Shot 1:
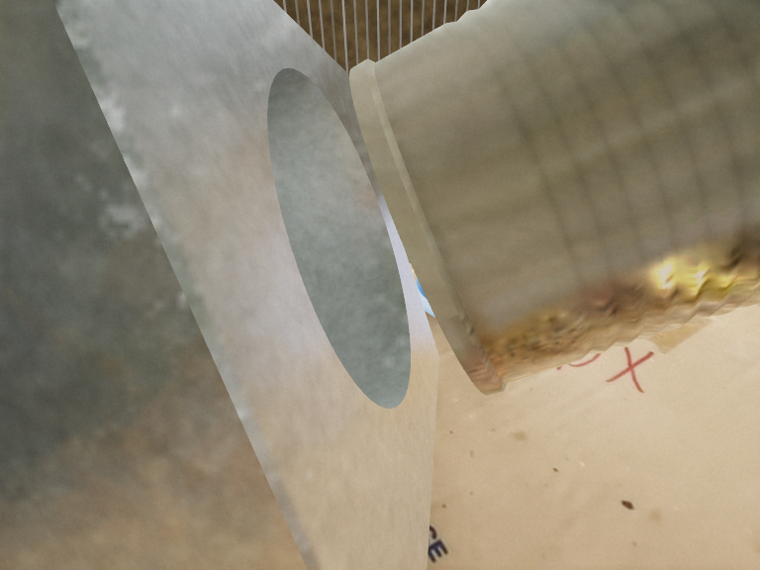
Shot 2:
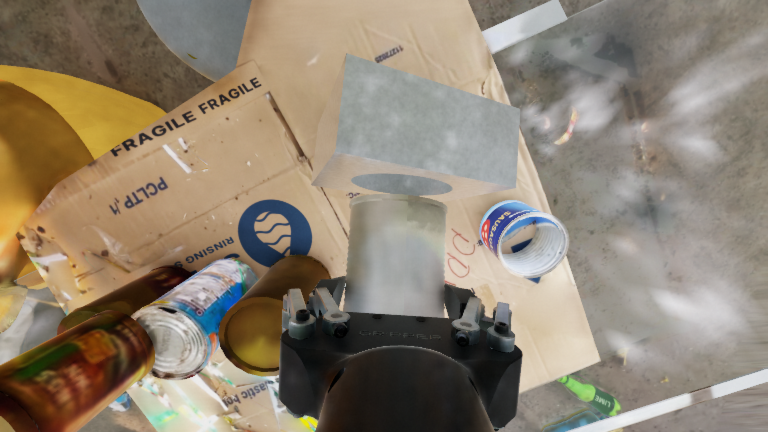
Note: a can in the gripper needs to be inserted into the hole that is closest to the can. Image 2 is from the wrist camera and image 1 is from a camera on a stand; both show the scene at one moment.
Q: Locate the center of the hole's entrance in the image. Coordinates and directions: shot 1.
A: x=359, y=239
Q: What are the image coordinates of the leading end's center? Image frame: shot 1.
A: x=429, y=231
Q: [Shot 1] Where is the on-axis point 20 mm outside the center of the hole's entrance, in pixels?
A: x=442, y=213
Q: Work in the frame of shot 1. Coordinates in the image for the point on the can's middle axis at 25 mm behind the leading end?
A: x=538, y=184
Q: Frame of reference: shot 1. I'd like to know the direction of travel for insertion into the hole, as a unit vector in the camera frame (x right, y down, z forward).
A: [-0.93, 0.27, 0.23]
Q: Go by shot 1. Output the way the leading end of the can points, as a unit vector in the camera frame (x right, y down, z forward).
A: [-0.89, 0.36, 0.27]
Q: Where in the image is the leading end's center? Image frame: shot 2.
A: x=398, y=207
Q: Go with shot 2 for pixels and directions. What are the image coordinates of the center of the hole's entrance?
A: x=401, y=186
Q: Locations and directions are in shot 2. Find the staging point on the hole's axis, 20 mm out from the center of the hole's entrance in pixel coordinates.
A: x=398, y=211
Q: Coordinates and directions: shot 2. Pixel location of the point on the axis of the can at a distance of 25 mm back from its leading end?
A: x=396, y=238
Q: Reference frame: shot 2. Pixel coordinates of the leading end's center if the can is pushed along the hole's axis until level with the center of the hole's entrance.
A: x=399, y=186
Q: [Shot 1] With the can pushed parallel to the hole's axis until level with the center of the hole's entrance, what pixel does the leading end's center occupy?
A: x=364, y=252
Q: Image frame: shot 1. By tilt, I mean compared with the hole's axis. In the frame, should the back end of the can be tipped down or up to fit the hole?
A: down
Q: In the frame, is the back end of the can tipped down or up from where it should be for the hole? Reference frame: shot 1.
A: up
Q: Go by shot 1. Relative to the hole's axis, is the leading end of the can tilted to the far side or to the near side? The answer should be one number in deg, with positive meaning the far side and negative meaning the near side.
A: 1
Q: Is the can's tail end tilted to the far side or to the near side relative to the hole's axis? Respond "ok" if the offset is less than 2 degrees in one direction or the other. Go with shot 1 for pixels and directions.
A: ok
